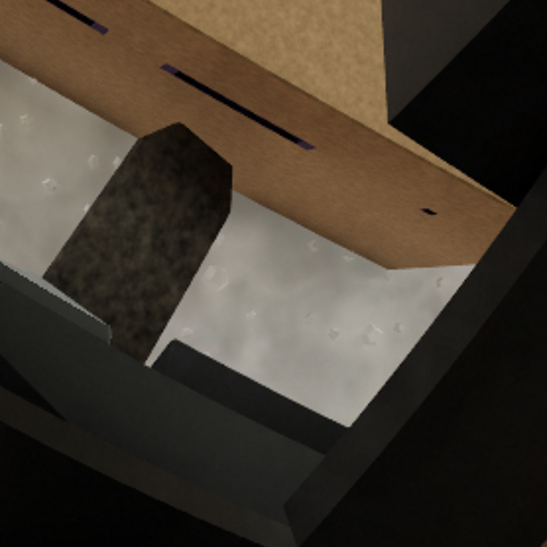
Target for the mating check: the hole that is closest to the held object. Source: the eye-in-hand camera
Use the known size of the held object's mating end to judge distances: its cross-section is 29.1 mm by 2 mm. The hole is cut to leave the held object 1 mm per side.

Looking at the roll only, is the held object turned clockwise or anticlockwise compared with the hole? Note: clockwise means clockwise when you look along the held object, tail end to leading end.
clockwise
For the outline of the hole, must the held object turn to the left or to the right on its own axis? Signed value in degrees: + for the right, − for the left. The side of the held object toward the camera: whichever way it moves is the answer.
-19
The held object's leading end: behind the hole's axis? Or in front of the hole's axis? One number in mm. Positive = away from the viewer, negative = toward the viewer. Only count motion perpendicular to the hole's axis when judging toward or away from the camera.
-0.5
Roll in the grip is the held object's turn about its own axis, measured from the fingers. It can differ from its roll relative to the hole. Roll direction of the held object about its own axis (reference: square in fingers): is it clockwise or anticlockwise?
clockwise
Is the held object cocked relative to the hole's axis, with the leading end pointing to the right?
yes
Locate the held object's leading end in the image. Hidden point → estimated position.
[205, 144]
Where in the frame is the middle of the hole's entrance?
[239, 108]
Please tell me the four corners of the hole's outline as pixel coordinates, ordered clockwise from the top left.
[173, 74], [179, 71], [304, 141], [296, 143]
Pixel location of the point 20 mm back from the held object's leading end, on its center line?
[155, 225]
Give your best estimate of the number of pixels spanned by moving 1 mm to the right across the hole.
4.8
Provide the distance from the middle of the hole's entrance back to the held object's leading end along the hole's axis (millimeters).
10.4
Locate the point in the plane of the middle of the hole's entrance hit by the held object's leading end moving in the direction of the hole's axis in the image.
[225, 101]
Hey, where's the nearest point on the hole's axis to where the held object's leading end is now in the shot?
[219, 151]
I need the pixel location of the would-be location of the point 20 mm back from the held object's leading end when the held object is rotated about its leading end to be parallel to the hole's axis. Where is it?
[165, 230]
